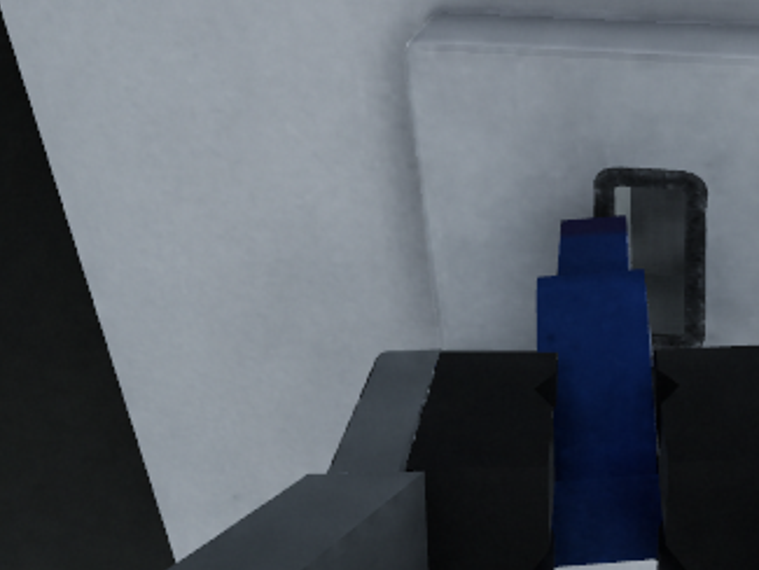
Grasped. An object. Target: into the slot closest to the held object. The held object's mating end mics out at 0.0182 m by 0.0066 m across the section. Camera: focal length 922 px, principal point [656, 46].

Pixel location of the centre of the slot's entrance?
[649, 264]
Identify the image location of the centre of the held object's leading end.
[602, 288]
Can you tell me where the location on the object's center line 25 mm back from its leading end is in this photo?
[603, 502]
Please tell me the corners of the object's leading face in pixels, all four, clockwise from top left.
[560, 220], [626, 214], [640, 350], [579, 356]
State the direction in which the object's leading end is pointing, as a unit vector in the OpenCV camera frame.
[-0.06, -0.44, 0.90]
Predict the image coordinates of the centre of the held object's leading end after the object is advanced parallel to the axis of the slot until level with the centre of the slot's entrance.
[609, 259]
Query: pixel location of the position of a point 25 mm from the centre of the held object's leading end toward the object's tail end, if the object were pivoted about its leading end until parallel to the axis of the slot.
[548, 493]
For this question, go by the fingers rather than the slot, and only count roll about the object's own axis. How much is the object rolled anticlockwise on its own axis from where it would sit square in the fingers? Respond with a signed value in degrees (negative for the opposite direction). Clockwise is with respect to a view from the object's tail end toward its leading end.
6
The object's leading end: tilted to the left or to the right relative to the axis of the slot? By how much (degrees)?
left, 10°
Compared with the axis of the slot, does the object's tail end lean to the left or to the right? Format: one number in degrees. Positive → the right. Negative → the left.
10
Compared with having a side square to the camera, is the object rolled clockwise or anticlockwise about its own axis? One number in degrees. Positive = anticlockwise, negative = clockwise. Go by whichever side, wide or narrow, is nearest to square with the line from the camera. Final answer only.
5
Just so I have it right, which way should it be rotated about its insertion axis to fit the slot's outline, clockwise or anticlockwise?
Clockwise
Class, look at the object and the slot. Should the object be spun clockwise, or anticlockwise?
clockwise
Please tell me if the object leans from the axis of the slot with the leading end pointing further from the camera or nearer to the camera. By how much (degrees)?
0°
